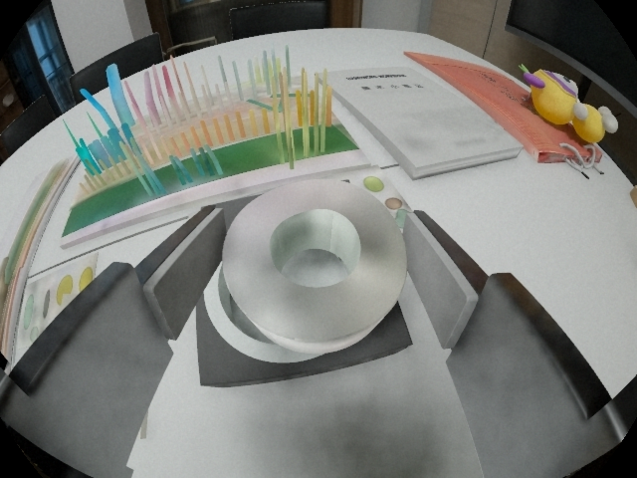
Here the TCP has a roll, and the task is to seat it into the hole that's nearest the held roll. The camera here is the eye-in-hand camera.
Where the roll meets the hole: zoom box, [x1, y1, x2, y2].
[90, 80, 480, 470]
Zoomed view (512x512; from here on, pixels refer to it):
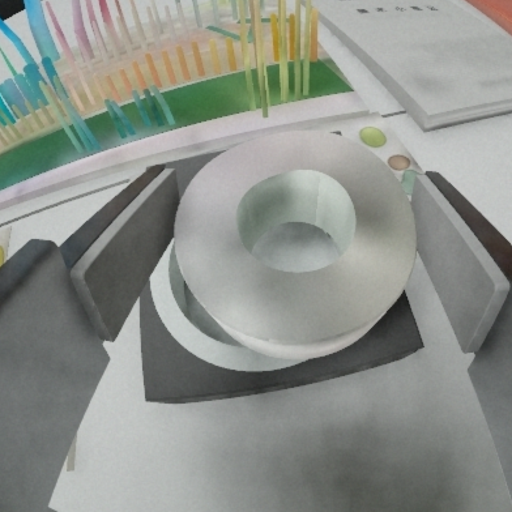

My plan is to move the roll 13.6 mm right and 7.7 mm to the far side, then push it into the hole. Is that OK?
No. That move goes the wrong way. Move the roll 13.6 mm left and 7.7 mm to the far side. Then slide it straight in.
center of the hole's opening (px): (255, 256)
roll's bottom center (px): (296, 261)
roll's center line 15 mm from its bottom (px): (296, 241)
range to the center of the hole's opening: 12.0 cm
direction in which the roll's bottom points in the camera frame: [-0.01, 0.55, 0.84]
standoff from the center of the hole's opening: 5.7 mm
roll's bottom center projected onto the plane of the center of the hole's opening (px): (296, 268)
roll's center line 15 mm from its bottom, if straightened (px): (295, 240)
